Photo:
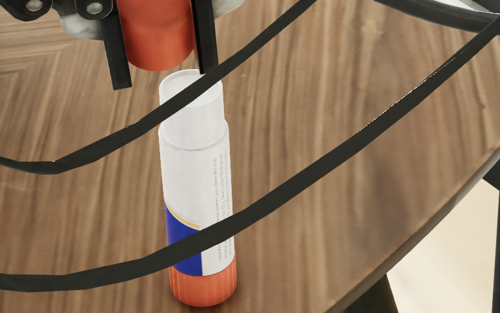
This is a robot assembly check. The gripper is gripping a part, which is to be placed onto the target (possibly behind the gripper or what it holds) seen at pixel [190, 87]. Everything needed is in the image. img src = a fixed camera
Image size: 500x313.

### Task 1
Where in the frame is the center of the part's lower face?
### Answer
(156, 38)
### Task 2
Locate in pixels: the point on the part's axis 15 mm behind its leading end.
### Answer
(154, 15)
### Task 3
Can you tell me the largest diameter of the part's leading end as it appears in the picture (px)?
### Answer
77 px
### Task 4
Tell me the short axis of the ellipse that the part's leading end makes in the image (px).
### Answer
66 px
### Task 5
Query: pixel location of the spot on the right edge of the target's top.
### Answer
(222, 85)
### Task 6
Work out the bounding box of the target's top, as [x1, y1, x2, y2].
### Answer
[159, 69, 222, 107]
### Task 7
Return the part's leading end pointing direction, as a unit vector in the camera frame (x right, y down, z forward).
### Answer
[0.00, 0.45, 0.89]
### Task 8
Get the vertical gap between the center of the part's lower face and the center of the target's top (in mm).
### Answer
27.8 mm
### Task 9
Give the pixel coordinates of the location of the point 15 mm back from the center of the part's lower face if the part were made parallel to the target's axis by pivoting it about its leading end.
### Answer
(153, 1)
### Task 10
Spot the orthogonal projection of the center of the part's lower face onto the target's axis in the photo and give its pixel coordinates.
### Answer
(186, 23)
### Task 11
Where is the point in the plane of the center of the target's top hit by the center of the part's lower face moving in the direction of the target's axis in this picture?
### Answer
(162, 102)
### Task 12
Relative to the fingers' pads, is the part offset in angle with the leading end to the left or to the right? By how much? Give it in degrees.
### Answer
Left, 1 degree
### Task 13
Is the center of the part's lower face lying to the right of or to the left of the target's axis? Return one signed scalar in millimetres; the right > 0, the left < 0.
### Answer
-10.7
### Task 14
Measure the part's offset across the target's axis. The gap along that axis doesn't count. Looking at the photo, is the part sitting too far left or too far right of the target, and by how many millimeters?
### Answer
Too far left, 10.7 mm
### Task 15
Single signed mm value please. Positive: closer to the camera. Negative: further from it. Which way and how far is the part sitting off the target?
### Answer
7.6
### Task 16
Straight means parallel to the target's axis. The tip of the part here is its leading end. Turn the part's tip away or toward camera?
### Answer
toward
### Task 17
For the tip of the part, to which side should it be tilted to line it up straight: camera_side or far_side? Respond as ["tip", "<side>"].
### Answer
["tip", "camera_side"]
